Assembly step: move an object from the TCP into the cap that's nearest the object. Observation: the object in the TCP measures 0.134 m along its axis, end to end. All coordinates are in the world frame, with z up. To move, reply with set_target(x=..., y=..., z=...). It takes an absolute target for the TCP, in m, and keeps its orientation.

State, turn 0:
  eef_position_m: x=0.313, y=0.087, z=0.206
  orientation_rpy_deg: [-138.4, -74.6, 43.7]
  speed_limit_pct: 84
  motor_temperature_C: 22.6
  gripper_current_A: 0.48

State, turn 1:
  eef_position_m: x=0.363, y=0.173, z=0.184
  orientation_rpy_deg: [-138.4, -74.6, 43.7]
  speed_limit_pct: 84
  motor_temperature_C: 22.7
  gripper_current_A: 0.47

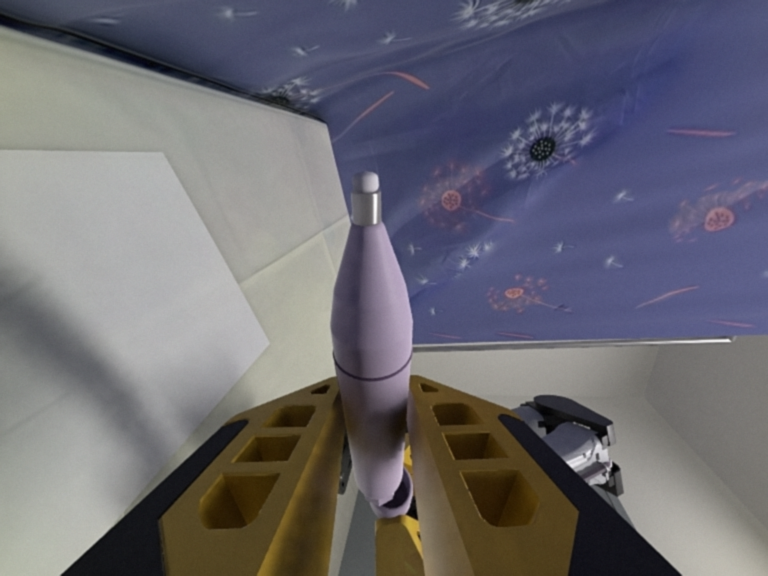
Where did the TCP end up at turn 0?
x=0.313, y=0.087, z=0.206
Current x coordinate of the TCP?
0.363 m
